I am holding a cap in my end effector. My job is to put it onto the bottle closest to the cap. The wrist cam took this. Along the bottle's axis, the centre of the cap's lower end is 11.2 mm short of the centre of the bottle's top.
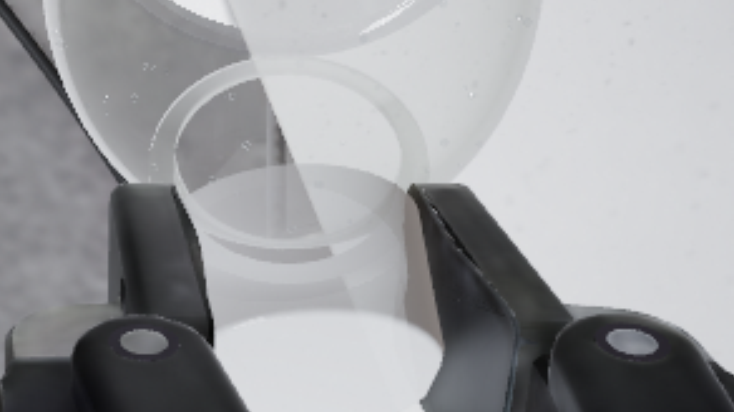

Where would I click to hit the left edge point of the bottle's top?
(147, 180)
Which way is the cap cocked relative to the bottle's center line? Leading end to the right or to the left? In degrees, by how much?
6 degrees left
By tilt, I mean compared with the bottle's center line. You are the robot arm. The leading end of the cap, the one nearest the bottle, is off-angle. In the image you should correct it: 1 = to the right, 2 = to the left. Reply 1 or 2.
1
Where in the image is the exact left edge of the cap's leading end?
(155, 247)
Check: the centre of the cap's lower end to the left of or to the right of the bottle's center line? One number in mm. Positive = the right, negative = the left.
0.0
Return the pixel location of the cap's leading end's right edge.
(420, 227)
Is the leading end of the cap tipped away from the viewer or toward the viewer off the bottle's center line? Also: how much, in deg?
19 degrees toward
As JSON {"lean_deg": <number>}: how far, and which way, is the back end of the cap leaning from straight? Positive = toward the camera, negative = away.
{"lean_deg": -19}
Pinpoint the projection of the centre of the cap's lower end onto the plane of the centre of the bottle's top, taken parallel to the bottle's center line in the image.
(286, 177)
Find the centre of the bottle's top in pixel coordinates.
(286, 181)
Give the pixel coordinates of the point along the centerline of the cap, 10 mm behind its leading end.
(296, 315)
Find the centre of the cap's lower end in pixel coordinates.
(286, 237)
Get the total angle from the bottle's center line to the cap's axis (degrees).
20
